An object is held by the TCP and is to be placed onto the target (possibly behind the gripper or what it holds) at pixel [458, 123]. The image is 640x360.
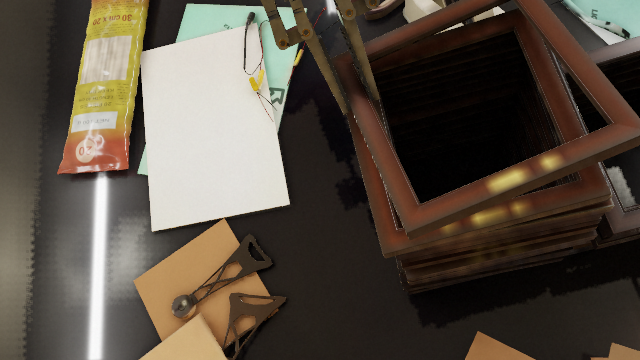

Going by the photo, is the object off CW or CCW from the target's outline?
It's off 8° CCW.
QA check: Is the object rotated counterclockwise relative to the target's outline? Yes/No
Yes
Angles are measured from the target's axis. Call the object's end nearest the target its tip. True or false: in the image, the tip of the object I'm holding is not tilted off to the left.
True
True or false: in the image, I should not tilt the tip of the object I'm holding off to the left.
False
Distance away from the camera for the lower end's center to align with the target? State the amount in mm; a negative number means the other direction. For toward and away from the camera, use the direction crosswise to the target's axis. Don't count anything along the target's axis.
-8
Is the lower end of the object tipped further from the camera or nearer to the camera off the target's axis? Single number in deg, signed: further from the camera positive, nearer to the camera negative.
-8
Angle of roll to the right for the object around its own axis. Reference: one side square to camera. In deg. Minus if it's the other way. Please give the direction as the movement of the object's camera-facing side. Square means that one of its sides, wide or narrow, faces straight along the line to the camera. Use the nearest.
+21
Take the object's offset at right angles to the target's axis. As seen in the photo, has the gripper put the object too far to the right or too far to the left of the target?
It has put it too far to the right.
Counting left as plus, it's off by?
-9 mm
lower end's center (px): (470, 101)
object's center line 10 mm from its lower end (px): (469, 93)
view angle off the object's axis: 36°
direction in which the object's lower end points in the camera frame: [0.28, 0.47, 0.84]
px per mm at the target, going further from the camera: 1.1
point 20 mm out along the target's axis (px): (458, 112)
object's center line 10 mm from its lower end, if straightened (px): (470, 95)
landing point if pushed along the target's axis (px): (469, 114)
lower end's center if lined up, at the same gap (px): (459, 110)
